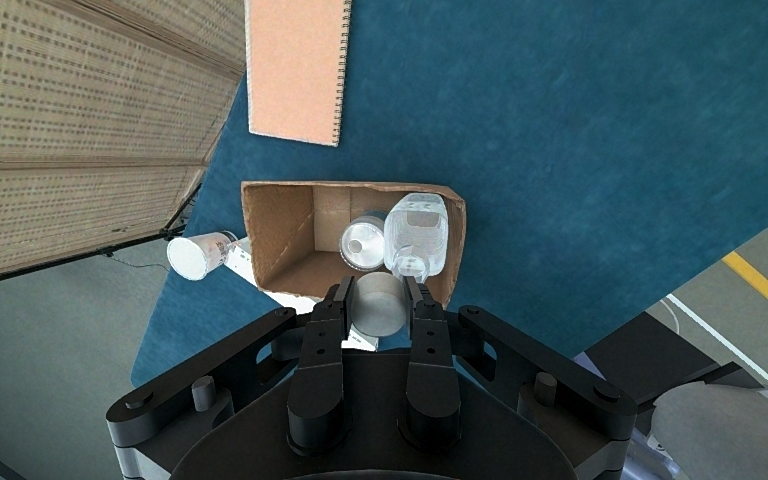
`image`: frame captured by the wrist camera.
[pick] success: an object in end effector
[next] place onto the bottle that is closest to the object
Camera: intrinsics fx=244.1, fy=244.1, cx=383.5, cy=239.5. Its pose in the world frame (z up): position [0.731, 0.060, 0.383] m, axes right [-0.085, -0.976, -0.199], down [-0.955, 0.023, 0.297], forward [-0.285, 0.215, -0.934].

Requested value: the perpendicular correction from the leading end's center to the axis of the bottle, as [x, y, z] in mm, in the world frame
[4.6, -17.1, 0.0]

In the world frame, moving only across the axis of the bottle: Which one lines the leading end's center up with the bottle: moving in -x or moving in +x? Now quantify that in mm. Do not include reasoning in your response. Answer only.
+x, 5 mm

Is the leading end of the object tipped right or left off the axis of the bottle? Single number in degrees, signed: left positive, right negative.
14

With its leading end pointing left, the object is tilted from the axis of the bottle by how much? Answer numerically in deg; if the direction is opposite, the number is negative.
14

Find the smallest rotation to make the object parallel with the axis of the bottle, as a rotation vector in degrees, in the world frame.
[-11, 9, 0]

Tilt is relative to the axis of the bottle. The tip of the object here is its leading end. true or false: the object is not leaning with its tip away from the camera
true

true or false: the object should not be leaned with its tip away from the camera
false

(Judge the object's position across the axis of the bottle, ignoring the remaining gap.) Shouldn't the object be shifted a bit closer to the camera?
Yes

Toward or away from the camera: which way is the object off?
Away from the camera

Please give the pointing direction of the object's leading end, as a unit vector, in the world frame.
[0.16, 0.19, -0.97]
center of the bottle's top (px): [409, 271]
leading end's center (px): [379, 293]
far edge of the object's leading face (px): [372, 313]
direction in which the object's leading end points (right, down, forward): [-0.01, -0.43, 0.90]
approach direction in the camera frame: [0.20, -0.30, 0.93]
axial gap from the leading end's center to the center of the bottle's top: 23 mm
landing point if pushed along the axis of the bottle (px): [386, 277]
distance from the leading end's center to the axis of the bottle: 18 mm
